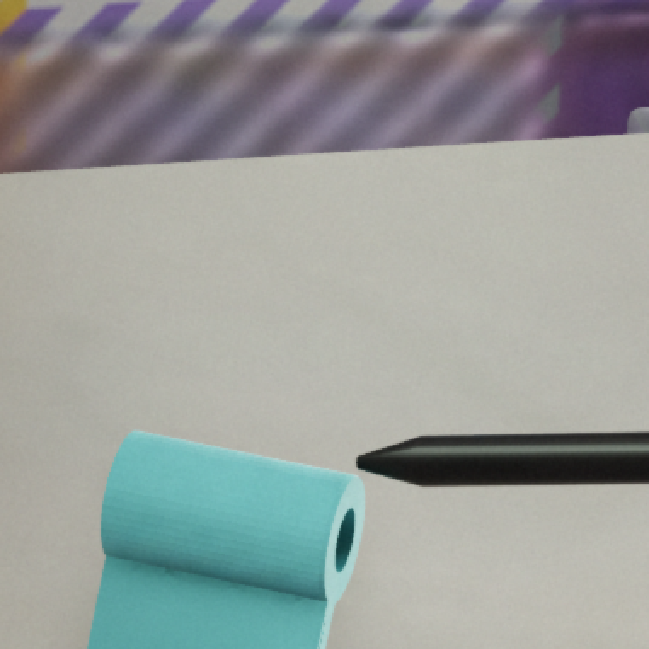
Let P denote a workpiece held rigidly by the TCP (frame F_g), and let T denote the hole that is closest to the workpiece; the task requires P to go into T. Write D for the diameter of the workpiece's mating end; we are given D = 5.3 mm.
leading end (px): [358, 462]
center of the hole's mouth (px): [345, 540]
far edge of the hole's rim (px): [352, 541]
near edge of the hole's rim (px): [337, 539]
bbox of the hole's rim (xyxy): [334, 508, 355, 572]
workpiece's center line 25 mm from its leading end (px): [593, 458]
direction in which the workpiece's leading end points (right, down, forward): [-0.96, 0.02, 0.27]
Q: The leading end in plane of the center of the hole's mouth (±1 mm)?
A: yes
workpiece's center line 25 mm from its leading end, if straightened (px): [591, 509]
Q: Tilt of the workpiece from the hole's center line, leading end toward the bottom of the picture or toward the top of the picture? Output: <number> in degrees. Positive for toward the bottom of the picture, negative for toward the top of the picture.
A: 12
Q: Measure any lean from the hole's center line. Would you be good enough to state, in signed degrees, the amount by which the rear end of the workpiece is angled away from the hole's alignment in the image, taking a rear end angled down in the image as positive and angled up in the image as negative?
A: -12°
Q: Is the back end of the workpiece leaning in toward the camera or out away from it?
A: toward
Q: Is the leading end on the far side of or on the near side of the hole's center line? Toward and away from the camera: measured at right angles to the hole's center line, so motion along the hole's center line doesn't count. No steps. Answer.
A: near side
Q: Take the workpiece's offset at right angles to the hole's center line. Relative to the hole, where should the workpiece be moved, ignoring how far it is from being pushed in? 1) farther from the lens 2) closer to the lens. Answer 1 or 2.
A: 1
